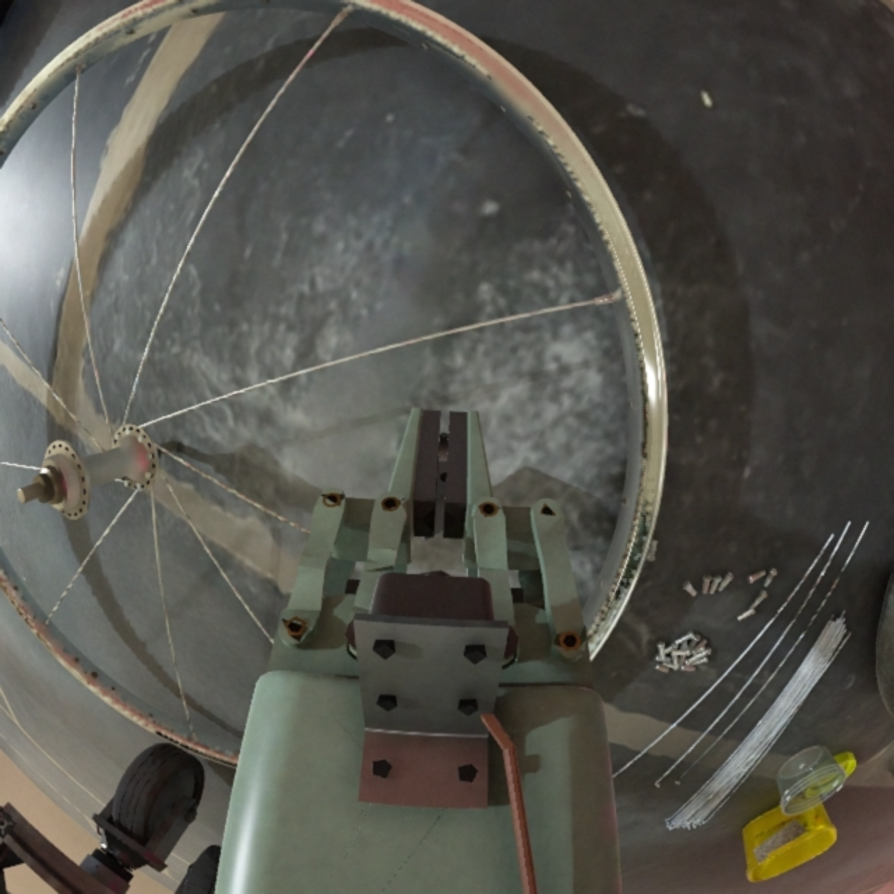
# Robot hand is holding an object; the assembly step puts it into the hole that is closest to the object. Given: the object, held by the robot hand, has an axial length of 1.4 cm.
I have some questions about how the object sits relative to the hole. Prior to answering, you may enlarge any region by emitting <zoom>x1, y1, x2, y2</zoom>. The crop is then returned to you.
<zoom>360, 410, 500, 550</zoom>
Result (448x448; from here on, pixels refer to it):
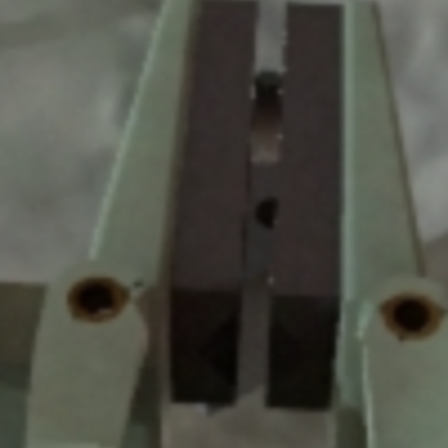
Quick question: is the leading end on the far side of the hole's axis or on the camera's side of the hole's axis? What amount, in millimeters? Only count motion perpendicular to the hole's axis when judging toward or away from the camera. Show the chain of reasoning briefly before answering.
Leading end at [263, 152], hole at [277, 213]
Gap along the axis ≈ 16.1 mm
Pushed straight in, it lands at [256, 231]
Its miss has a component of 19.9 px towards the camera
Scale that way ≈ 4.69 px/mm
Offset = 19.9 / 4.69 = 4.2 mm
Answer: Camera's side, 4.2 mm
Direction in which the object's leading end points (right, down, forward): [-0.05, 0.76, 0.65]
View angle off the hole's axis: 45°
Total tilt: 1°
